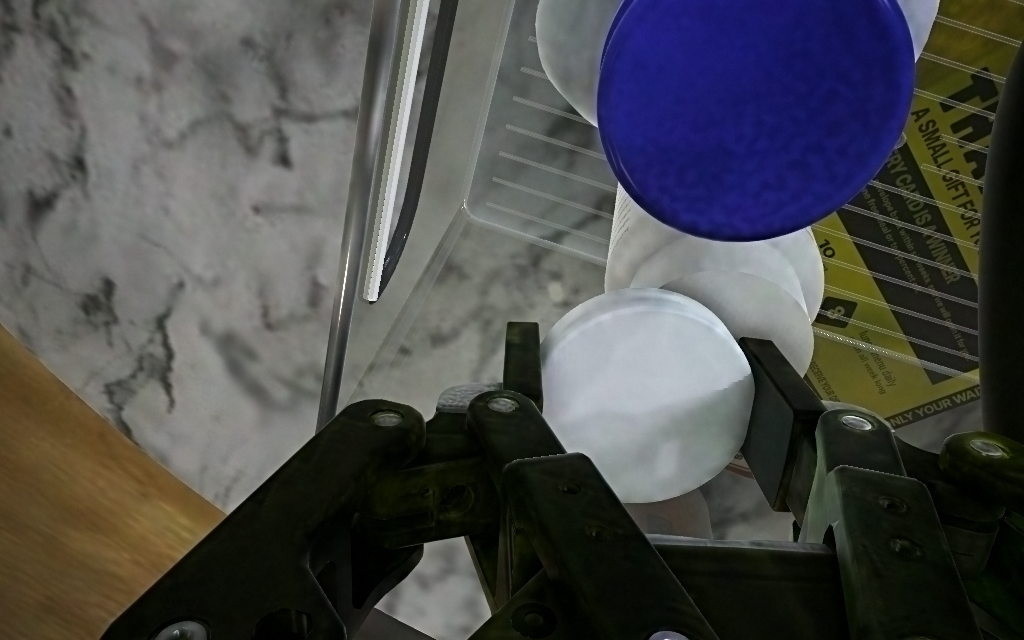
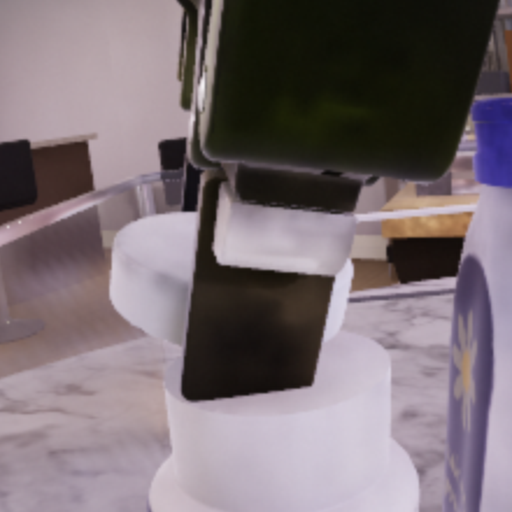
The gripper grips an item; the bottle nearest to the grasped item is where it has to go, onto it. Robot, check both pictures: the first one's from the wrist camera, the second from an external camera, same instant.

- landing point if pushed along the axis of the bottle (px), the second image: (231, 339)
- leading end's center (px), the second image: (227, 299)
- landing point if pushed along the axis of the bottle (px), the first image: (636, 363)
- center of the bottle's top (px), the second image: (276, 364)
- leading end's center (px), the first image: (634, 386)
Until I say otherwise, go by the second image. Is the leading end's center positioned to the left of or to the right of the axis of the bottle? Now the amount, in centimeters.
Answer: 0.82 cm left
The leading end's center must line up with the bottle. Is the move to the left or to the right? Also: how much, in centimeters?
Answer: 0.82 cm right
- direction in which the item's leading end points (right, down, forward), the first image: [0.00, -0.39, 0.92]
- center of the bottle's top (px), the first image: (716, 349)
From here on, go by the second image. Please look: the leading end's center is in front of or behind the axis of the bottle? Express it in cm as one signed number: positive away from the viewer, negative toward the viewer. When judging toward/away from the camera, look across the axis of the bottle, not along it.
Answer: 1.61
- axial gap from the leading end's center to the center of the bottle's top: 0.84 cm
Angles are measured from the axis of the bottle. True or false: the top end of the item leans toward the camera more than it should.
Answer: True
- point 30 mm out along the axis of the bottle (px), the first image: (724, 443)
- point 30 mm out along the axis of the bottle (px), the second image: (261, 197)
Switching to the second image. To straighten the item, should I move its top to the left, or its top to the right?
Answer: Top to the left
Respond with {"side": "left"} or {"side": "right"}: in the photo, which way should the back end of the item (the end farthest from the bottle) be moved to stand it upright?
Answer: {"side": "left"}
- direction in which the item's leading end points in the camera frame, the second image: [-0.07, 0.94, 0.35]
